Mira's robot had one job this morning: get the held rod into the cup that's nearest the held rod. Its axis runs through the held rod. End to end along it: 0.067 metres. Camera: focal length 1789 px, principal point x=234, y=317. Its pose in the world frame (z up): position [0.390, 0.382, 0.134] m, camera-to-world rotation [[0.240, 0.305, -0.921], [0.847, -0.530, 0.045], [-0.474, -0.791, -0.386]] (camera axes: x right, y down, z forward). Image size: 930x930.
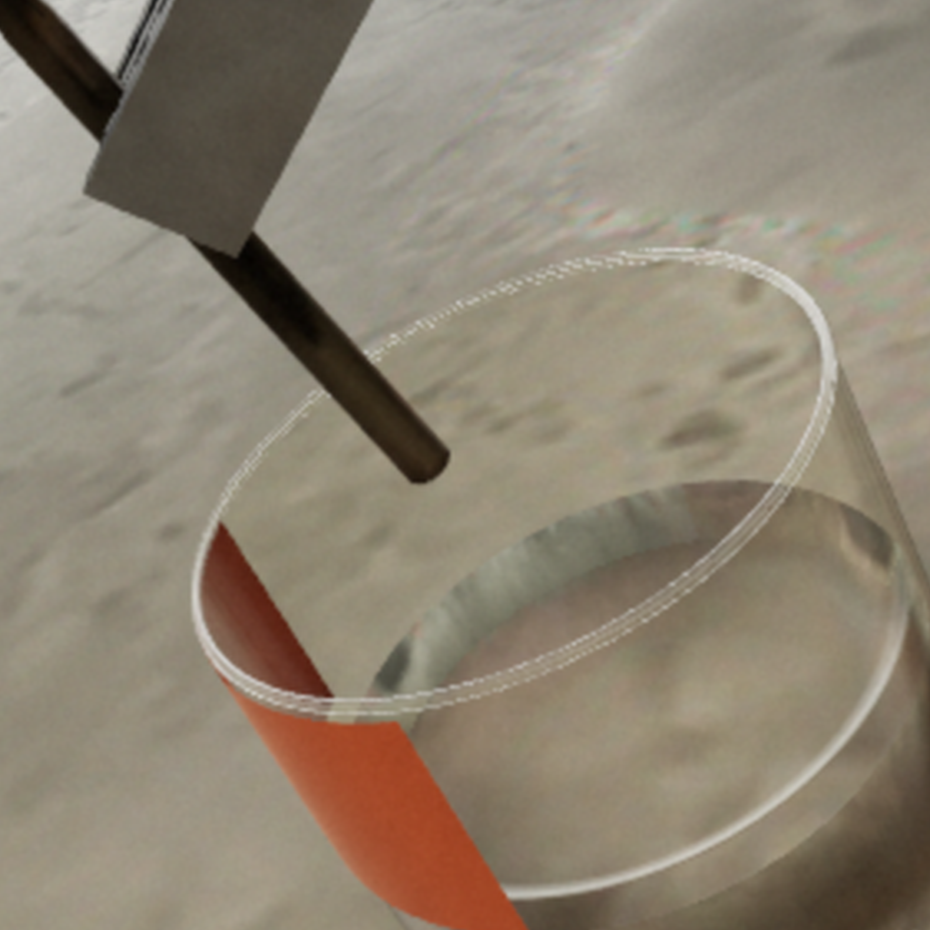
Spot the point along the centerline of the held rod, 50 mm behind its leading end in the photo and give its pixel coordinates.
x=38, y=34
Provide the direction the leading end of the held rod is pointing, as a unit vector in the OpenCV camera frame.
[0.63, 0.68, 0.38]
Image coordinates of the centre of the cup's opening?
x=489, y=452
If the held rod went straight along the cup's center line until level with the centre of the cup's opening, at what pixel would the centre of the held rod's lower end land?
x=438, y=479
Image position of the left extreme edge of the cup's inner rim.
x=199, y=611
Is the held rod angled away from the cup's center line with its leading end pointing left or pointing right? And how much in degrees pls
right, 11 degrees
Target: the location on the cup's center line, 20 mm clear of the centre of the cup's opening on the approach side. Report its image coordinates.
x=386, y=264
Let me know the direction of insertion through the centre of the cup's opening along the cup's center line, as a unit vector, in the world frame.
[0.00, 0.00, -1.00]
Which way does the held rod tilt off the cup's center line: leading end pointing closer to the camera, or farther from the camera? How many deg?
farther, 1 degree
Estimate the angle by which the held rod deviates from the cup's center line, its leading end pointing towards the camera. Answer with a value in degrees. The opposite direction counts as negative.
-1
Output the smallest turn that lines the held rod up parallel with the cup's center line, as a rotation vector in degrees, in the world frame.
[-11, 0, 0]
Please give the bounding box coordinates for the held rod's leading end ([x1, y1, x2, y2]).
[410, 448, 452, 486]
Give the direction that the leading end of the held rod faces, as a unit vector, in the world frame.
[0.00, 0.19, -0.98]
